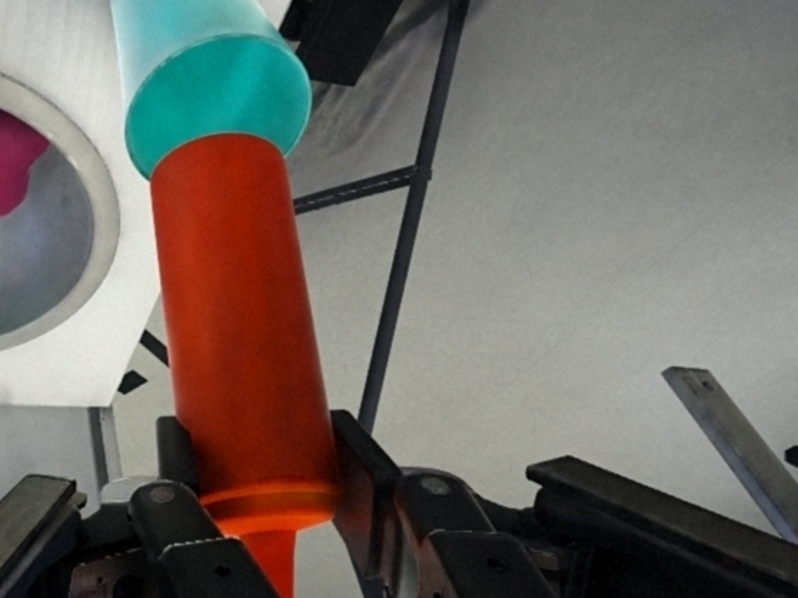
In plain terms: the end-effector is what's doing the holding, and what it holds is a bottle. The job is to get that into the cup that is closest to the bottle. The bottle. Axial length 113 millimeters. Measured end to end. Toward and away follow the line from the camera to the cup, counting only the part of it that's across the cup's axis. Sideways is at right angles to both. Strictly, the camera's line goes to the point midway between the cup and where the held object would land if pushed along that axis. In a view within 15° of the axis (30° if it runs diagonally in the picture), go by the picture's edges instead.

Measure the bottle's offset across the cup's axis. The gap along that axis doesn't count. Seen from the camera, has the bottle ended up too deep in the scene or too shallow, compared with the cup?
Too deep
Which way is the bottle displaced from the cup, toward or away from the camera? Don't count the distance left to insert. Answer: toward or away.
away
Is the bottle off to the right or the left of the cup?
It's off to the left.
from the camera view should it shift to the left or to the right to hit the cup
to the right
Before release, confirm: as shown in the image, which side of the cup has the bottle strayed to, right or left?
Left
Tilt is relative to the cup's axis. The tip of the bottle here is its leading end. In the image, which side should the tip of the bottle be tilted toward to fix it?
Left
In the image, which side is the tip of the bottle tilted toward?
Right
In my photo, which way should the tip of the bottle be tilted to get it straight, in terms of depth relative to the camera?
Away from the camera
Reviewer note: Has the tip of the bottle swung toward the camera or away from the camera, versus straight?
The tip has swung 12° toward the camera.
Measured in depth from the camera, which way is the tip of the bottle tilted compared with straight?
Toward the camera
